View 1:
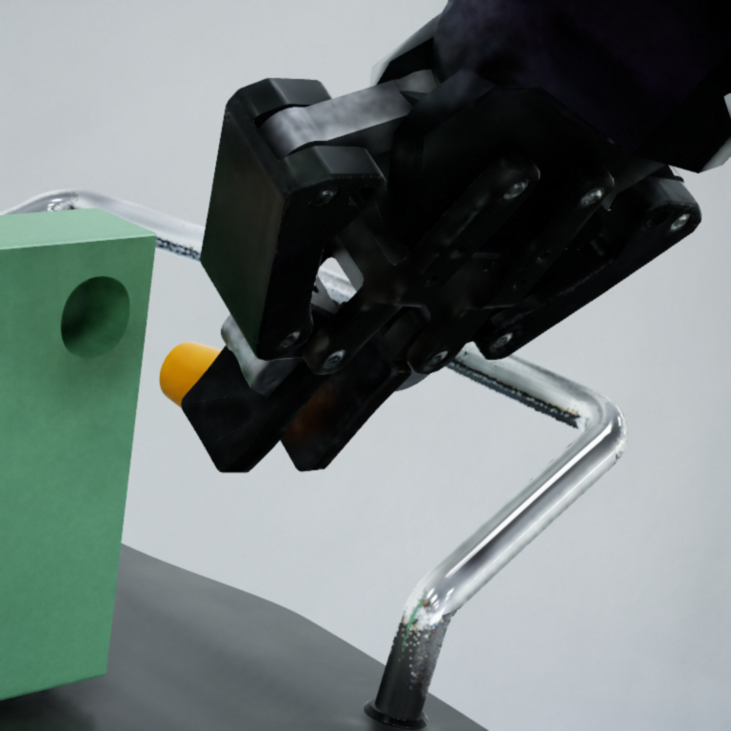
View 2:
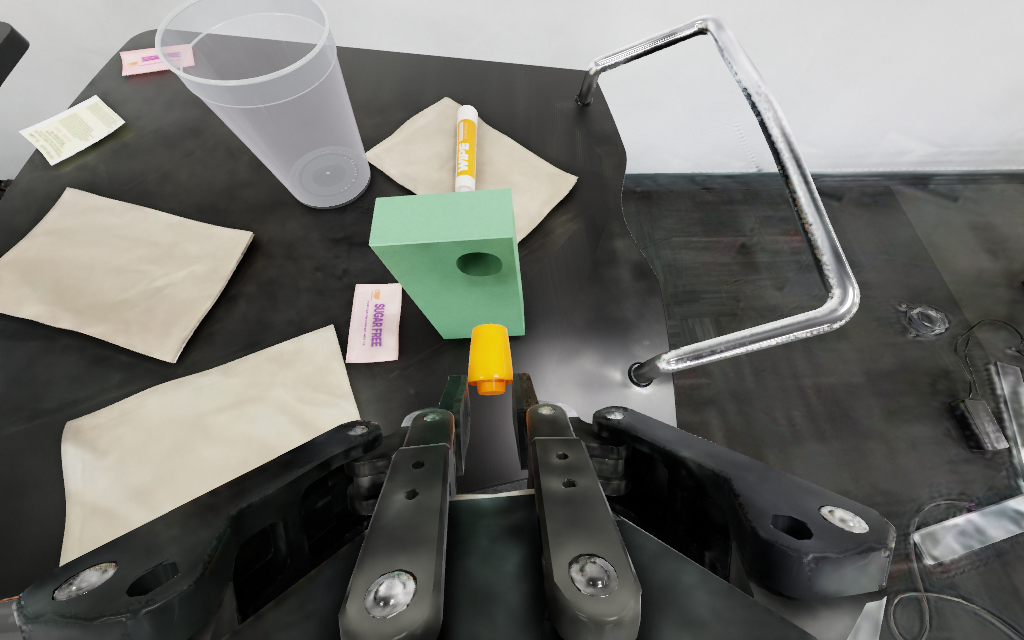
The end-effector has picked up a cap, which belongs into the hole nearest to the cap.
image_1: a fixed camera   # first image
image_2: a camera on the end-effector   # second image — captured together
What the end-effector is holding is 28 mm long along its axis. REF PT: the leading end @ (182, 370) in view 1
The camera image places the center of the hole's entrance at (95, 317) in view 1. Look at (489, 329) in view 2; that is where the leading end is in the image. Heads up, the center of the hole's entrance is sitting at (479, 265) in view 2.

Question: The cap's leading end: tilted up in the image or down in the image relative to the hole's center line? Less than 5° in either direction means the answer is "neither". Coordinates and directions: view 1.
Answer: neither
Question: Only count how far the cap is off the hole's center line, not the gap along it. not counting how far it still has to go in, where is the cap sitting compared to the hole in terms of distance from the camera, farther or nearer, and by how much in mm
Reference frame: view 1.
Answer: farther, 5.5 mm
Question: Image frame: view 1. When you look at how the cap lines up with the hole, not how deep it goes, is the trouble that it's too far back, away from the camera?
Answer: Yes
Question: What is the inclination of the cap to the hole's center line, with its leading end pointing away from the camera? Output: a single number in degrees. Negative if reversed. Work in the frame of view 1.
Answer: -1
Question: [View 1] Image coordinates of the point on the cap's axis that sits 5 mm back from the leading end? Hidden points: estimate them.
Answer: (196, 377)
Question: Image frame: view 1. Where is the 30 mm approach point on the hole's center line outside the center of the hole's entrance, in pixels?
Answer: (172, 354)
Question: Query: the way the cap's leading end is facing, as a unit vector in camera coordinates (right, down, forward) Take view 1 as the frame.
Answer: [-0.69, -0.32, 0.65]
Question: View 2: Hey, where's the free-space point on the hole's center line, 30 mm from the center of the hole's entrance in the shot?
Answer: (478, 327)
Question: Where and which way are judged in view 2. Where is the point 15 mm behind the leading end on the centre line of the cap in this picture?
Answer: (490, 363)
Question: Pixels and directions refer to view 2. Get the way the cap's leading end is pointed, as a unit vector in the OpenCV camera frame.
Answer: [-0.04, -0.93, 0.36]
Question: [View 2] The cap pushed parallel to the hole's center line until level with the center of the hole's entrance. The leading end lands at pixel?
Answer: (489, 269)
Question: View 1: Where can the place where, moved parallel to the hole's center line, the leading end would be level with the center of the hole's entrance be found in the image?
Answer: (106, 333)
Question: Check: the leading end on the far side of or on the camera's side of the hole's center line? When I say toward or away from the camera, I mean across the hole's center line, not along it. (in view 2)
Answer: Far side
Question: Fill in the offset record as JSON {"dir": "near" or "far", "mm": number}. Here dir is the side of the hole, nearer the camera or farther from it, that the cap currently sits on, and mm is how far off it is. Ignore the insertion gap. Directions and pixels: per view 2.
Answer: {"dir": "far", "mm": 3.9}
